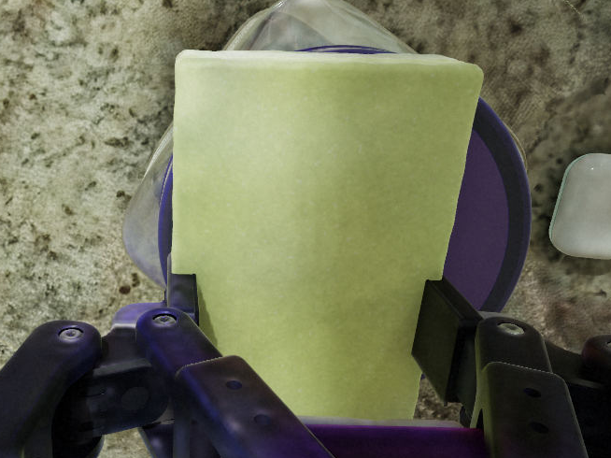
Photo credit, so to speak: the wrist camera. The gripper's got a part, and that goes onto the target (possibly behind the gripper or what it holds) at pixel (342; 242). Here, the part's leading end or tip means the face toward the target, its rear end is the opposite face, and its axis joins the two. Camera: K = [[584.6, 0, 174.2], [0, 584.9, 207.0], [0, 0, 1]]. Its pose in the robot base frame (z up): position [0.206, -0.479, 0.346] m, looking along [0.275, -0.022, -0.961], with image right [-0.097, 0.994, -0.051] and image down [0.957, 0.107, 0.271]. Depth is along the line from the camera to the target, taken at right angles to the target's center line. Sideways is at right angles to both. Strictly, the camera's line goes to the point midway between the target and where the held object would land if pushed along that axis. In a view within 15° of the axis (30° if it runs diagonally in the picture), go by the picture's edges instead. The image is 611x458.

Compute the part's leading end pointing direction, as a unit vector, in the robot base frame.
[-0.10, -0.04, -0.99]

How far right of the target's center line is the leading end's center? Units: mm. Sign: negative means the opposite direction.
-15.1

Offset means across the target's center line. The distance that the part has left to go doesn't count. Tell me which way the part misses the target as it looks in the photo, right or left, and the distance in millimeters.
Left, 15.1 millimeters

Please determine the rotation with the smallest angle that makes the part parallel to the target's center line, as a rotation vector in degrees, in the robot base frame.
[2, -5, 0]

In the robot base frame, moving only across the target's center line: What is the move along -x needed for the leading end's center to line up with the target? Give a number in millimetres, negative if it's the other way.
2.2

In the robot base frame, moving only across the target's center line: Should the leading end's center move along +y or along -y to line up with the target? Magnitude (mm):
+y, 17.0 mm

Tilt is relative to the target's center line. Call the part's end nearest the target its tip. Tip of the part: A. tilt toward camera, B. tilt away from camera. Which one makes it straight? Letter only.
B

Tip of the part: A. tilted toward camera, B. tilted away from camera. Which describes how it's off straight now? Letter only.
A

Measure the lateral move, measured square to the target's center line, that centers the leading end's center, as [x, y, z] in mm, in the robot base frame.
[-2.2, 17.0, 0.0]

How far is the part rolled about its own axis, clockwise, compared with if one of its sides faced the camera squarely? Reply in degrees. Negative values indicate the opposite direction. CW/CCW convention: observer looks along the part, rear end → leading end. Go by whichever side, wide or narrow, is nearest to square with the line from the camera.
23
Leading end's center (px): [291, 256]
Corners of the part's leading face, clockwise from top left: [175, 48], [448, 52], [382, 420], [170, 414]
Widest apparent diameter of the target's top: 377 px
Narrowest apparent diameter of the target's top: 344 px
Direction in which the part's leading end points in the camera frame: [0.02, -0.37, 0.93]
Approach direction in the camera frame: [0.05, -0.27, 0.96]
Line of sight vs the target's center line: 23°
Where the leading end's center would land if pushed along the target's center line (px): [286, 242]
